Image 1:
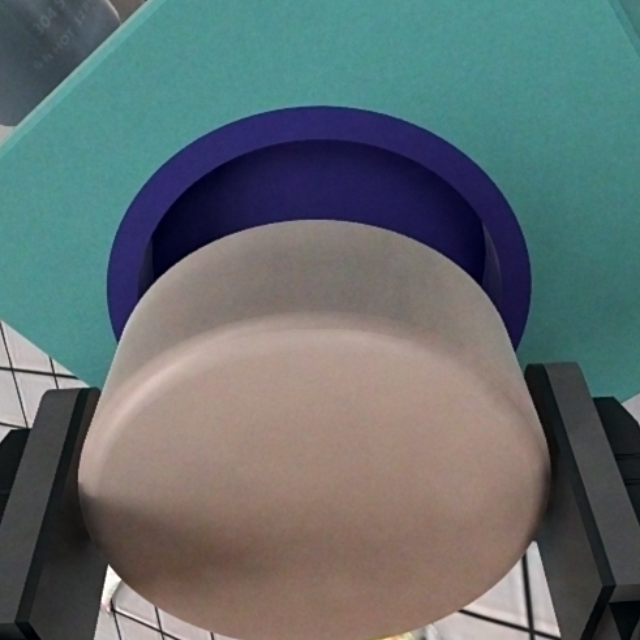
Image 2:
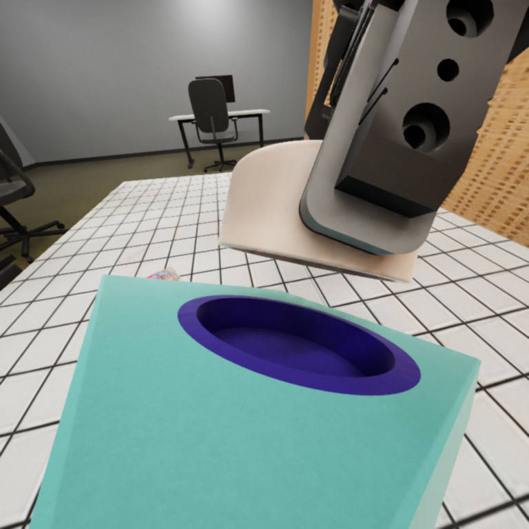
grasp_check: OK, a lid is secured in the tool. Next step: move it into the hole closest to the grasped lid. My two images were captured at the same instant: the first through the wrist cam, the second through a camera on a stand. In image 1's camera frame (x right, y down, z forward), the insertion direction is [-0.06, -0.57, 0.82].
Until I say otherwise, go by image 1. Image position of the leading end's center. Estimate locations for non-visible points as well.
(317, 394)
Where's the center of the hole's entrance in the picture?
(322, 313)
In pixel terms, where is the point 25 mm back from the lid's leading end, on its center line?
(318, 513)
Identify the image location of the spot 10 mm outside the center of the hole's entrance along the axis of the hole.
(323, 344)
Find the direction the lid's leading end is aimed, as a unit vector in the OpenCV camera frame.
[-0.05, -0.58, 0.81]
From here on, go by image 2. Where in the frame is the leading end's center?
(304, 263)
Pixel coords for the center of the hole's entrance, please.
(289, 321)
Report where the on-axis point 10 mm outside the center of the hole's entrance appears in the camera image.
(294, 295)
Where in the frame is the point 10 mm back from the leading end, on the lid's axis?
(310, 237)
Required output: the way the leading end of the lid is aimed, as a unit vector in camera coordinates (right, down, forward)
[-0.21, 0.98, 0.02]
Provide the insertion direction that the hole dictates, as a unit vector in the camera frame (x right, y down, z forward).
[-0.19, 0.98, 0.01]
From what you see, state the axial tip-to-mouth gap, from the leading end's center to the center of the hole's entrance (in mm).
22.4 mm
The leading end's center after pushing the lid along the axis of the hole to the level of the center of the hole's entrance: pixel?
(292, 323)
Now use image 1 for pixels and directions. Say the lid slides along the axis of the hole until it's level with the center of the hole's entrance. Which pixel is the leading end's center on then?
(315, 318)
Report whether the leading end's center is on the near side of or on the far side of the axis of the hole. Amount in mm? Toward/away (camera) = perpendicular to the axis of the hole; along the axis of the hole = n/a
Far side, 1.1 mm
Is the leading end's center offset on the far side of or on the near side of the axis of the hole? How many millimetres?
Far side, 1.1 mm
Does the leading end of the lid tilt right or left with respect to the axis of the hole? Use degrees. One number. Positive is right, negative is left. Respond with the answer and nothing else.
0
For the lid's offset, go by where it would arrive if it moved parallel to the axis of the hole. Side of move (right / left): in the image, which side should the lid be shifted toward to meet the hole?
Right
